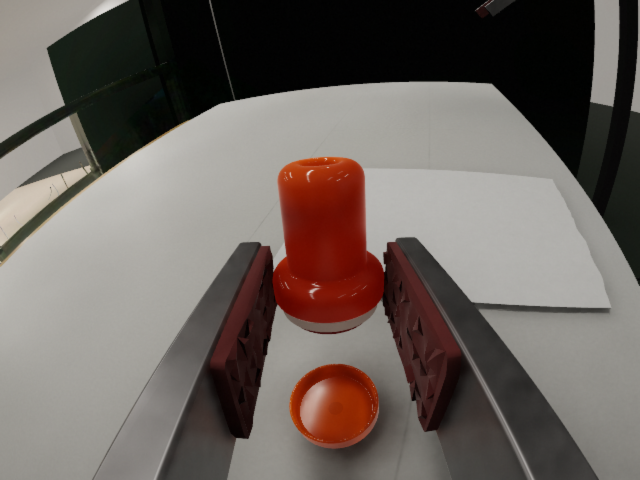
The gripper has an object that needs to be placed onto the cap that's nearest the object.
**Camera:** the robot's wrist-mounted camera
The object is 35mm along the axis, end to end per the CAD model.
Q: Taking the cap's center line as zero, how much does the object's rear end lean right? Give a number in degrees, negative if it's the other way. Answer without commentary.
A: 8
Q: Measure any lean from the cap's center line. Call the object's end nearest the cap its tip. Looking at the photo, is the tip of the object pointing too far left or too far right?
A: It's pointing too far left.
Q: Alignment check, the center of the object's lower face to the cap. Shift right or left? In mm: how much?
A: left, 6.0 mm
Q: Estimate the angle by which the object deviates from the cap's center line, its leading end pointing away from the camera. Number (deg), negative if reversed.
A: -12
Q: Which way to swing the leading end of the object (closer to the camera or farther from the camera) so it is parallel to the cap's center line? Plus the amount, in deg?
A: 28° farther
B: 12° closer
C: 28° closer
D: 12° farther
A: D
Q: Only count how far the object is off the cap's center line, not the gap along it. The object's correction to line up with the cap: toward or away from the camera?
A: Toward
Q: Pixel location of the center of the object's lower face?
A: (330, 307)
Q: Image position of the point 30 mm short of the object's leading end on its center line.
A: (321, 187)
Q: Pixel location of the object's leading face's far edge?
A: (321, 284)
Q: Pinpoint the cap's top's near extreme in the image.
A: (344, 442)
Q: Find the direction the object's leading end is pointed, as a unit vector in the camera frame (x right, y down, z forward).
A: [0.07, 0.91, 0.41]
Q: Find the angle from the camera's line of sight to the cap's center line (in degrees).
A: 24°
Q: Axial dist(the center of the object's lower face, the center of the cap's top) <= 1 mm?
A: no
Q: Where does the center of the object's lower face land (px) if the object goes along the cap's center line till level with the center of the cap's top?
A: (341, 357)
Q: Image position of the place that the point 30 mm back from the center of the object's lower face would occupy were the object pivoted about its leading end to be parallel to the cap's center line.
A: (306, 202)
